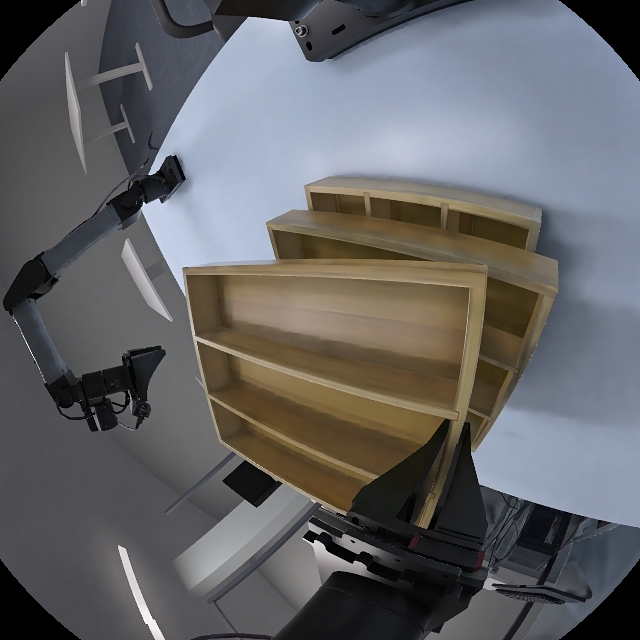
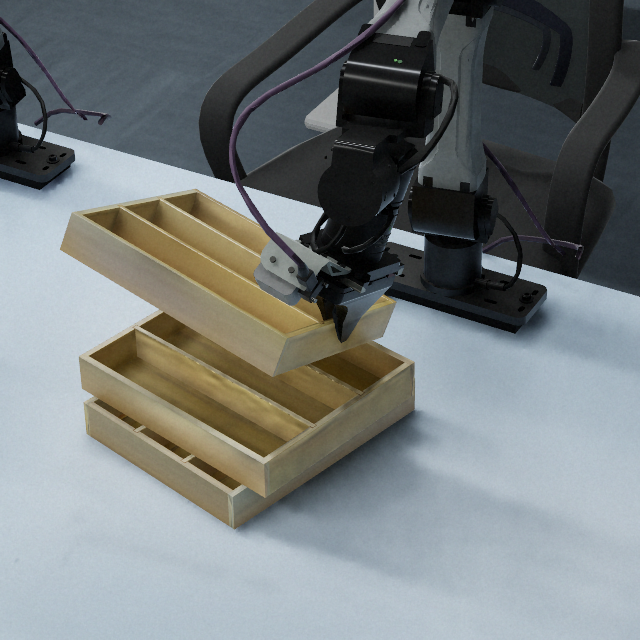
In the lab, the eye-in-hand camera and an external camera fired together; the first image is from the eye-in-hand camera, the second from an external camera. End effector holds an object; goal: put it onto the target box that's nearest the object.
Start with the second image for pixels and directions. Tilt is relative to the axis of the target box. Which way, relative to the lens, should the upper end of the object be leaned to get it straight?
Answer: Toward the lens
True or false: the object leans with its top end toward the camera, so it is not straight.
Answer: False
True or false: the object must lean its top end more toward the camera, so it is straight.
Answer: True
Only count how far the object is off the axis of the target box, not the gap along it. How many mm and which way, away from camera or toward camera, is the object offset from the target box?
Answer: 15 mm away from the camera.
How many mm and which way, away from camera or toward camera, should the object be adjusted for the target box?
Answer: 15 mm toward the camera.
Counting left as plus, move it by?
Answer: -18 mm
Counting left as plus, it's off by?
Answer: 18 mm
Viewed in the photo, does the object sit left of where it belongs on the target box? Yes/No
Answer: Yes
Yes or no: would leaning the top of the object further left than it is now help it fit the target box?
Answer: yes
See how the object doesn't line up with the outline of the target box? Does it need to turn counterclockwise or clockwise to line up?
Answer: clockwise
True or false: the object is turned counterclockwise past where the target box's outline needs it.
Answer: True
